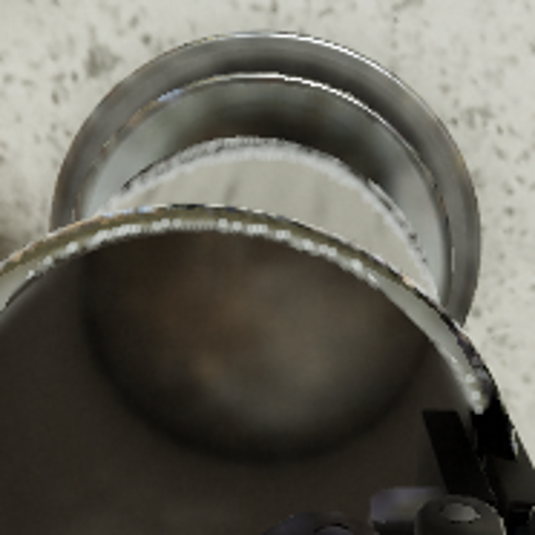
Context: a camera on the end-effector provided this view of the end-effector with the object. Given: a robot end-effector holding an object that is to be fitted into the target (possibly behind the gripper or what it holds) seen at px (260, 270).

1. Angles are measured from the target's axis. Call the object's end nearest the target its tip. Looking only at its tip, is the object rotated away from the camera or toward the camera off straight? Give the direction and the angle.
Toward the camera, 4°
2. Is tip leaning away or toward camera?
toward
